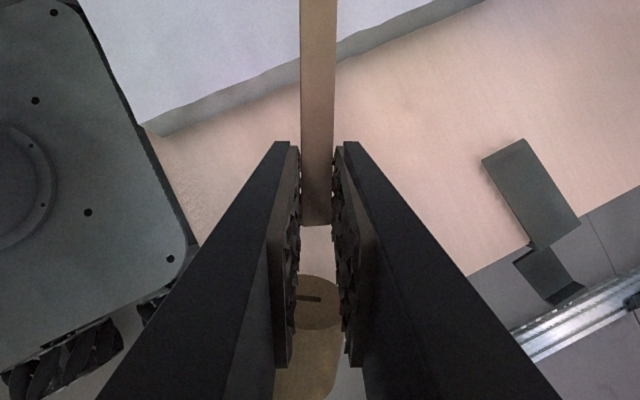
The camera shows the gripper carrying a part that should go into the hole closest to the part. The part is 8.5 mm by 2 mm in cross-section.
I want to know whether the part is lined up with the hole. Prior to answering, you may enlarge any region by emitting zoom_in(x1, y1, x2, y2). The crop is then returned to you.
zoom_in(200, 90, 460, 350)
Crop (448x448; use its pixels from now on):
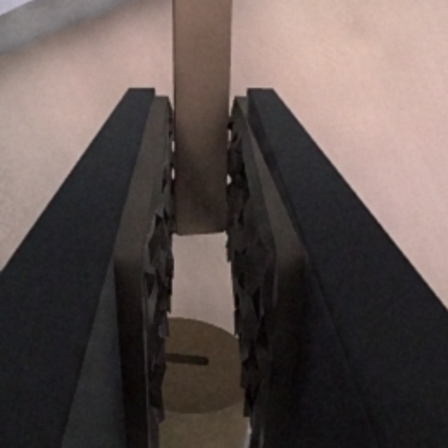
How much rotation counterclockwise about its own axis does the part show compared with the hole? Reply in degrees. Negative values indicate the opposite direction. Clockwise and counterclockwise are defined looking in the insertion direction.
+7.9
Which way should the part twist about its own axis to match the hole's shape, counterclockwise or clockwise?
clockwise
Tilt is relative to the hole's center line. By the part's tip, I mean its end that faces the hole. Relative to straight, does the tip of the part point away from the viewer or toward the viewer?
away
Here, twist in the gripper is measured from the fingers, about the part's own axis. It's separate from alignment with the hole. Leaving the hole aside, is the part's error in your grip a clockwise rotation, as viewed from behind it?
No
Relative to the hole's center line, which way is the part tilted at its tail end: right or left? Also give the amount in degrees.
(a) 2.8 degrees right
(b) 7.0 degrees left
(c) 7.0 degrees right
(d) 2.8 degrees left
b
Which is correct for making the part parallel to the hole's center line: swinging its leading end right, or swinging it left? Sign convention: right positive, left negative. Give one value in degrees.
-7.0
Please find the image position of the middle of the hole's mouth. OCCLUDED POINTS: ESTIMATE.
(183, 359)
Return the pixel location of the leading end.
(200, 234)
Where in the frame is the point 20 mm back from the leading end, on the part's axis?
(201, 113)
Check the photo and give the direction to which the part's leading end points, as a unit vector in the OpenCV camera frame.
[-0.01, 0.94, 0.35]
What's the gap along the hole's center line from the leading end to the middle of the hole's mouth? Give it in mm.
24.2 mm
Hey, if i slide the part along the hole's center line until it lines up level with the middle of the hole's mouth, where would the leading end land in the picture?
(182, 357)
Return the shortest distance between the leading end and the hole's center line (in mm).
0.5
